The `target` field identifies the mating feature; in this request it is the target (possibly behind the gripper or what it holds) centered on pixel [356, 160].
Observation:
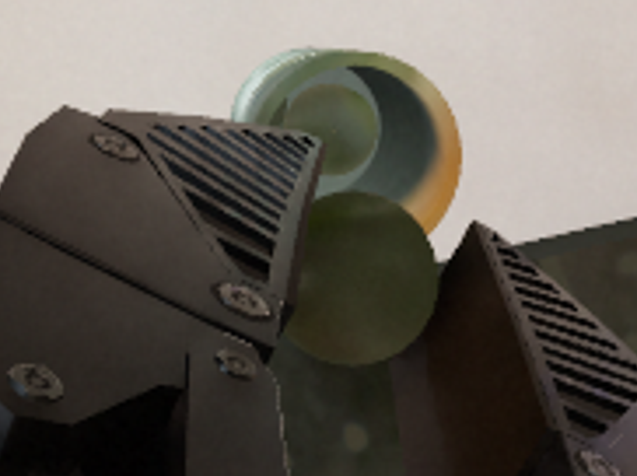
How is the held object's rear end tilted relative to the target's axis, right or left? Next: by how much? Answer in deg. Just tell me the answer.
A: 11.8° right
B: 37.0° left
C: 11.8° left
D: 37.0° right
C
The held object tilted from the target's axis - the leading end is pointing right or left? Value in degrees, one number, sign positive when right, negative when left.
11.8
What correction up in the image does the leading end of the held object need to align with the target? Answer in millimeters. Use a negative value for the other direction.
15.0
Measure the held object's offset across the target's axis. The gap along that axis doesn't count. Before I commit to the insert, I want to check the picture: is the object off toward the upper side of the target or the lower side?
It's off toward the lower side in the picture.
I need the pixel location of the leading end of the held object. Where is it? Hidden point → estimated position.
[352, 274]
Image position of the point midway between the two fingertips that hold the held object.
[359, 259]
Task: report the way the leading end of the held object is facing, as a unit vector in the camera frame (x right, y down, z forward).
[-0.01, -0.12, 0.99]
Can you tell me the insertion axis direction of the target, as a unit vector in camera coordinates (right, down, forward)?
[-0.21, -0.22, 0.95]
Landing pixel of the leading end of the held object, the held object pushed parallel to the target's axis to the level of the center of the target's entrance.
[333, 247]
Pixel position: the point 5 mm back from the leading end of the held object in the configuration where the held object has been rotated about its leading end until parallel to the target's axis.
[358, 282]
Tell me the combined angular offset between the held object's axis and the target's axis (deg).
13.4°
